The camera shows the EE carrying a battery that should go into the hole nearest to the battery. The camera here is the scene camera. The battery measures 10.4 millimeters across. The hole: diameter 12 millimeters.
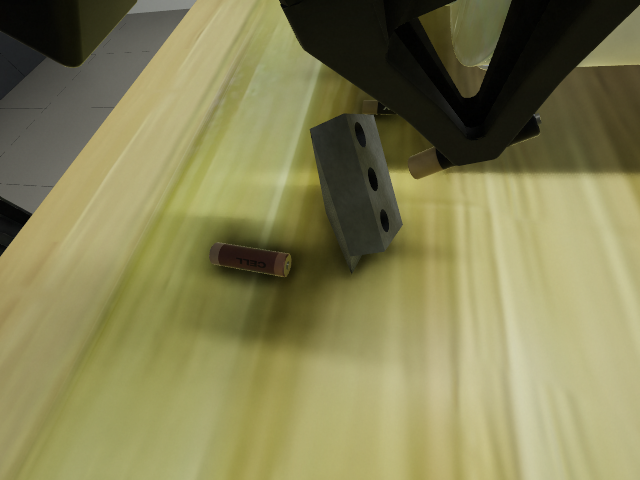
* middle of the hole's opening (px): (373, 179)
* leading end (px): (412, 168)
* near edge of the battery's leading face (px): (408, 170)
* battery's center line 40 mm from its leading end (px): (523, 124)
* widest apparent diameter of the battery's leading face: 24 px
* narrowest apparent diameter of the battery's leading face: 9 px
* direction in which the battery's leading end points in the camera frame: [-0.72, 0.20, 0.67]
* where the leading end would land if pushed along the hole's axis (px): (369, 181)
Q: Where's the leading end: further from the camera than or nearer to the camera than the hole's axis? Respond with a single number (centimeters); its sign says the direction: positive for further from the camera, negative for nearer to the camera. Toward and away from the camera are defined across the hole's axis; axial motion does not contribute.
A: -0.51
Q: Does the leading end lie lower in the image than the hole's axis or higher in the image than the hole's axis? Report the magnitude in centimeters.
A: lower, 0.04 cm
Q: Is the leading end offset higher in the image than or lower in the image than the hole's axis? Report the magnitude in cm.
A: lower, 0.04 cm
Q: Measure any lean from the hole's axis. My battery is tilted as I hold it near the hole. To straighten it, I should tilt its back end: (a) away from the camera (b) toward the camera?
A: a
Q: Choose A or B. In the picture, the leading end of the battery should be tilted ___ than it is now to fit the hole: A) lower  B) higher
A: B
